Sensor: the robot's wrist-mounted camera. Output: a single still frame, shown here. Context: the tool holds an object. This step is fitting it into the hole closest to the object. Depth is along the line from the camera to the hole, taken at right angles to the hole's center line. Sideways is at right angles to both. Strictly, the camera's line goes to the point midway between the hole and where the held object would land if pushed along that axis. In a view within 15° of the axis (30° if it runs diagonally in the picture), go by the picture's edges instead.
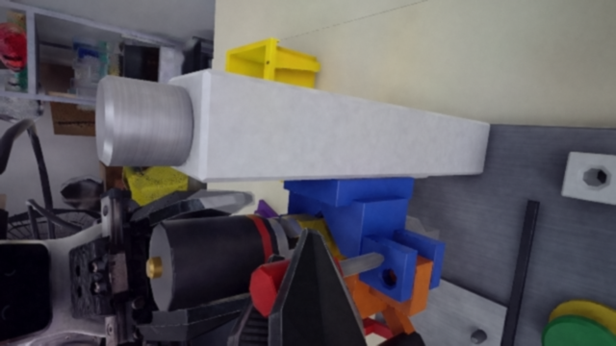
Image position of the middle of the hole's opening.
[387, 277]
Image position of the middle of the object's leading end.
[382, 257]
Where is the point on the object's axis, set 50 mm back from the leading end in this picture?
[293, 282]
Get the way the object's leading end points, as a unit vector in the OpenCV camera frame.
[0.75, 0.01, 0.66]
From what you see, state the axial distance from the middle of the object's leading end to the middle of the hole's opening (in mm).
1.1 mm
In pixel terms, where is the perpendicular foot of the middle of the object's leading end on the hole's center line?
[385, 278]
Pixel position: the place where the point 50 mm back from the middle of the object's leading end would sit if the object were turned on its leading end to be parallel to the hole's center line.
[289, 283]
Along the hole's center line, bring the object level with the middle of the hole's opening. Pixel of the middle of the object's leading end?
[383, 257]
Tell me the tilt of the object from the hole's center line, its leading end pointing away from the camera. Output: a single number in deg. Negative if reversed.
+3
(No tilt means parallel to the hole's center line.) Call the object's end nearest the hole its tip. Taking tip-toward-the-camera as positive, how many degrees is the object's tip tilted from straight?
-3 degrees
